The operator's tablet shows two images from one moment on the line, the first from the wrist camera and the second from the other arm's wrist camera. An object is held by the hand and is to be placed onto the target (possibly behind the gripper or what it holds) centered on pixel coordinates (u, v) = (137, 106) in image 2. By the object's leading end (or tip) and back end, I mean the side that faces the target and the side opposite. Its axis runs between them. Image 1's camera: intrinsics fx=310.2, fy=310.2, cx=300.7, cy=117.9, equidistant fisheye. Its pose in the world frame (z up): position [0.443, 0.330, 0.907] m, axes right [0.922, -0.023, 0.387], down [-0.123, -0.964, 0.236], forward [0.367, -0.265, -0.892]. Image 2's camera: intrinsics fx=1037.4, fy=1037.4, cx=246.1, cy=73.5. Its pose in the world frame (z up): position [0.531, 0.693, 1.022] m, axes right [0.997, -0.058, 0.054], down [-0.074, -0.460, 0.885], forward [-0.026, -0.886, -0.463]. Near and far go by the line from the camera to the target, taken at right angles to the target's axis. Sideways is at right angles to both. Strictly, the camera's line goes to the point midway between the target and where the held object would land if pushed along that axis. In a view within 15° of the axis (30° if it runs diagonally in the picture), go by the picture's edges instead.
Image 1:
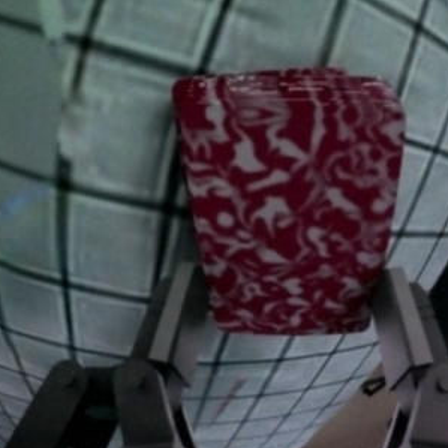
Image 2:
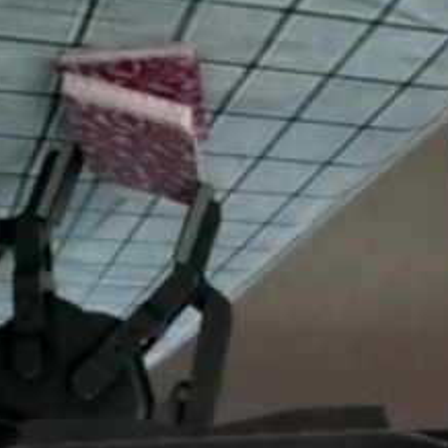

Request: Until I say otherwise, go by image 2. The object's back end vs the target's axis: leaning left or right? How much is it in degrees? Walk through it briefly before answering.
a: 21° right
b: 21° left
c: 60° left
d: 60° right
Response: Leading end at x=138, y=135
10 mm back along its center line: x=130, y=154
If it were straight, that would be at x=138, y=155
The difference has a component of 8.3 px left
At about 2.29 px/mm, that's 8.3 / 2.29 = 3.6 mm
Its back end leans asin(3.6 / 10) = 21° that way, so its leading end points right
Answer: b

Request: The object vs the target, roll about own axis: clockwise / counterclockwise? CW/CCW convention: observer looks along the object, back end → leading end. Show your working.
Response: Across its leading end, its midline runs from x=78, y=117 to x=200, y=152
Matched to the target, that would run from x=79, y=118 to x=200, y=152
So it's rolled about 2° clockwise
Answer: clockwise
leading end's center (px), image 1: x=288, y=220
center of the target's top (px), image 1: x=273, y=199
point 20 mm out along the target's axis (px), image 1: x=294, y=229
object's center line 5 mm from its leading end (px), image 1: x=288, y=229
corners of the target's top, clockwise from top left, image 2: x=51, y=64, x=192, y=54, x=211, y=141, x=91, y=149
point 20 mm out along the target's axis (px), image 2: x=137, y=146
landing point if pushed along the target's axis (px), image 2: x=138, y=106
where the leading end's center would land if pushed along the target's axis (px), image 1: x=274, y=199

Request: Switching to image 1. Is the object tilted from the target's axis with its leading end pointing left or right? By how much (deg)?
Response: 18° right
